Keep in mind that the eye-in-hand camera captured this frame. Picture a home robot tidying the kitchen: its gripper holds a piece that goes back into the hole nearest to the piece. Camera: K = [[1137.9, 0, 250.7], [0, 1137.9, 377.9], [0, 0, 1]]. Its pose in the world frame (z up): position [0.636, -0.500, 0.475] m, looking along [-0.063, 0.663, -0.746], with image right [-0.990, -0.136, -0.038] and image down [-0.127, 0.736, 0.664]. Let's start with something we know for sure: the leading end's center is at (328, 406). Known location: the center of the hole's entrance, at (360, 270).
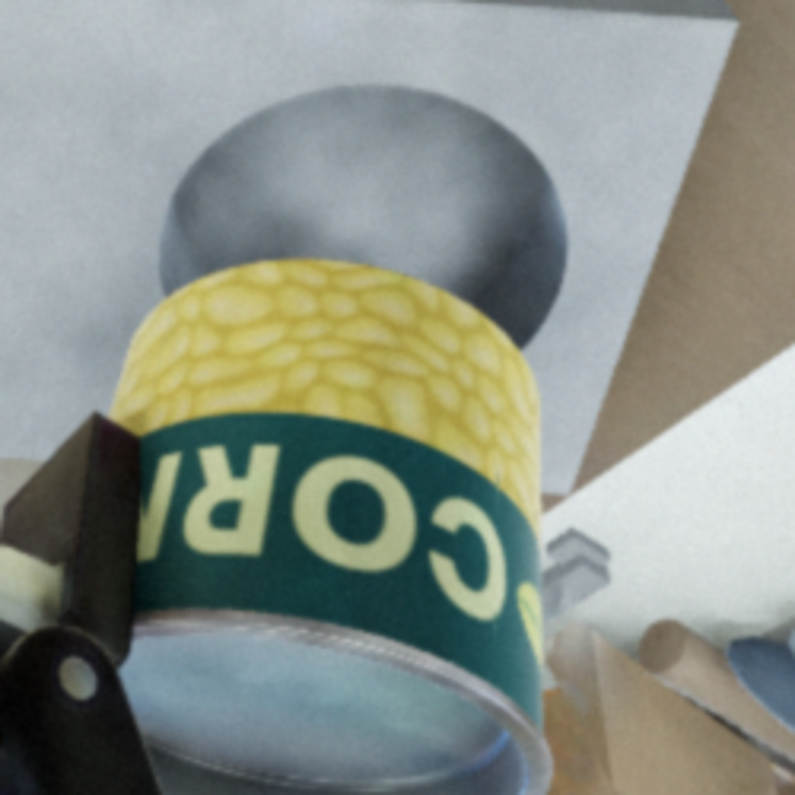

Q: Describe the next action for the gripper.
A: Tilt the piece's back end 8° to the right and 8° nearer to the camera, pivoting on its leading end. Move the piece 6.0 mm to the right and 7.2 mm nearer to the camera. Then slide it straight in.
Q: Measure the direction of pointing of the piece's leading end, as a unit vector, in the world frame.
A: [-0.10, -0.16, -0.98]
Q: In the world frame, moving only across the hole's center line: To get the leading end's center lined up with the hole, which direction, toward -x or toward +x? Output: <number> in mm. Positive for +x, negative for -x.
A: -4.3
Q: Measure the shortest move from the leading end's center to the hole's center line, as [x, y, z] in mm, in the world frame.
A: [-4.3, -8.4, 0.0]
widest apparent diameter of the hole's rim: 409 px
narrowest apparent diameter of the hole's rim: 330 px
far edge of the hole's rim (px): (364, 416)
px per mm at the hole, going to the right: 6.0
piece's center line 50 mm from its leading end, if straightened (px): (333, 685)
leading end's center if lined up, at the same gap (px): (366, 370)
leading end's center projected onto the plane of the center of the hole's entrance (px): (326, 305)
